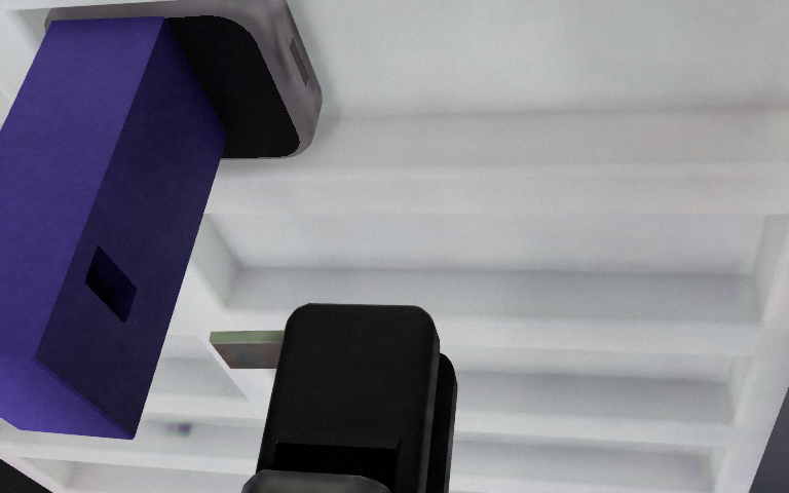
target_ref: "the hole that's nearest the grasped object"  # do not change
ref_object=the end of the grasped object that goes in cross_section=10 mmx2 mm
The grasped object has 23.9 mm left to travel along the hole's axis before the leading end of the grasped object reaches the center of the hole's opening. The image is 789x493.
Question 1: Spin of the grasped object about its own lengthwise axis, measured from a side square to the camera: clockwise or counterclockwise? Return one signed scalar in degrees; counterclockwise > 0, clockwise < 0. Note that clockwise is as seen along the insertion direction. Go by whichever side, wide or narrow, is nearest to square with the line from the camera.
-24.7
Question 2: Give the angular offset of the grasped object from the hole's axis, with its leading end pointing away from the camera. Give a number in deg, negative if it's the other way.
-4.4
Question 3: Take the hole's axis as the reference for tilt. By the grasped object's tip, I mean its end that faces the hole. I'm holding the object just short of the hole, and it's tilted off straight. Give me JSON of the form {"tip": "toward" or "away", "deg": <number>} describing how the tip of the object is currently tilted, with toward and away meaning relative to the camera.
{"tip": "toward", "deg": 4.4}
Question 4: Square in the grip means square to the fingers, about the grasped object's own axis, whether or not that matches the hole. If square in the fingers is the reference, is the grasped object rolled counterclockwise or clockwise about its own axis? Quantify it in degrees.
counterclockwise, 1.3°
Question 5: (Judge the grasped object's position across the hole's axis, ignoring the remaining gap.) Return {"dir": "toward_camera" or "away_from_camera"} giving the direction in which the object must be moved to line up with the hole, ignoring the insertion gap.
{"dir": "away_from_camera"}
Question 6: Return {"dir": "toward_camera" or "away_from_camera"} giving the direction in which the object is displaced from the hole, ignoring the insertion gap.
{"dir": "toward_camera"}
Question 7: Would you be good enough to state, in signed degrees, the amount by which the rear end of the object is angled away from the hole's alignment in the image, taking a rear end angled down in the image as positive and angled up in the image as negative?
-3.8°
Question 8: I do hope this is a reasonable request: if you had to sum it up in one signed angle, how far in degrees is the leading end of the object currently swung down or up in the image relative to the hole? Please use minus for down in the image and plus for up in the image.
-3.8°
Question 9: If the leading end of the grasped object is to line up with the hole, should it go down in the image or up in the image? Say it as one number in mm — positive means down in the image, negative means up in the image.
-10
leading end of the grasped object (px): [220, 351]
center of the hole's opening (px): [112, 285]
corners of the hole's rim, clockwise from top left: [98, 244], [137, 288], [125, 324], [84, 282]
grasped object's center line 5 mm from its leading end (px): [250, 350]
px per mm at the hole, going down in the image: 5.8
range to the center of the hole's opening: 16.2 cm
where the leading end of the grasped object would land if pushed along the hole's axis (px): [85, 342]
